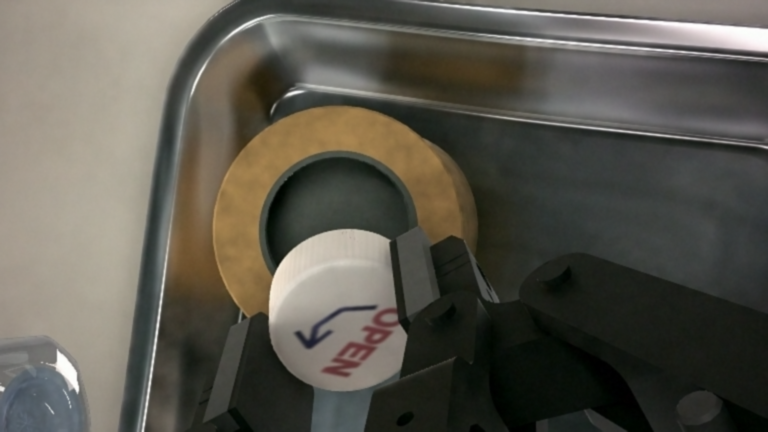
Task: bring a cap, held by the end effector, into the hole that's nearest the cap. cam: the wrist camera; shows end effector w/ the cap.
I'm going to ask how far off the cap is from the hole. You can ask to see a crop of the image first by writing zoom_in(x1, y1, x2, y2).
zoom_in(110, 22, 520, 432)
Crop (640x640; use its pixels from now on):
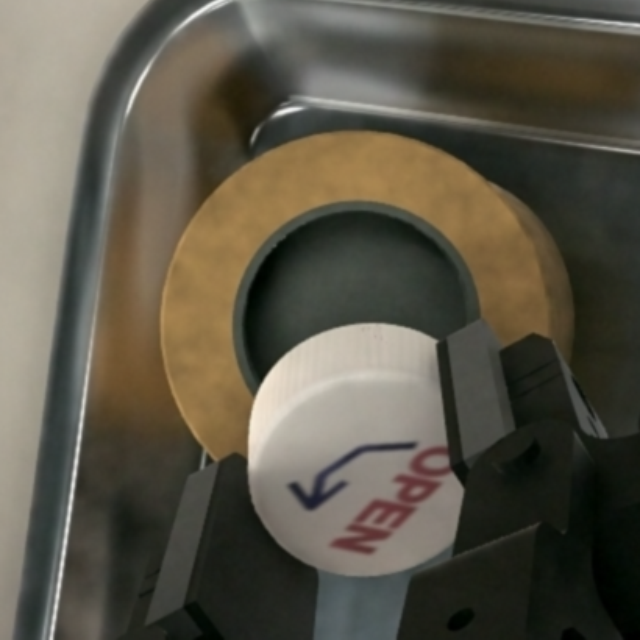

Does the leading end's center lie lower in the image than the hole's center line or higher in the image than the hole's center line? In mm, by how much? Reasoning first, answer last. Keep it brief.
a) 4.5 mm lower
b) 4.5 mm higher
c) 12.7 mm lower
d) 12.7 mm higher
Leading end at [368, 428], hole at [357, 326]
Gap along the axis ≈ 16.4 mm
Pushed straight in, it lands at [364, 413]
Its miss has a component of 86.6 px down in the image
Scale that way ≈ 6.81 px/mm
Offset = 86.6 / 6.81 = 12.7 mm
Answer: c

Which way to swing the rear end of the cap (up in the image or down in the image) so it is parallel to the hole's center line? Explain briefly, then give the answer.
Leading end at [368, 428]
10 mm back along its center line: [372, 469]
If it were straight, that would be at [370, 439]
The difference has a component of 31.6 px down in the image
At about 7.76 px/mm, that's 31.6 / 7.76 = 4.1 mm
Its rear end leans asin(4.1 / 10) = 24° that way, so its leading end points up in the image
Answer: Up
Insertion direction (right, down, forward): [-0.07, -0.05, 1.00]
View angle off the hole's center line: 4°
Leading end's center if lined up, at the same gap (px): [360, 334]
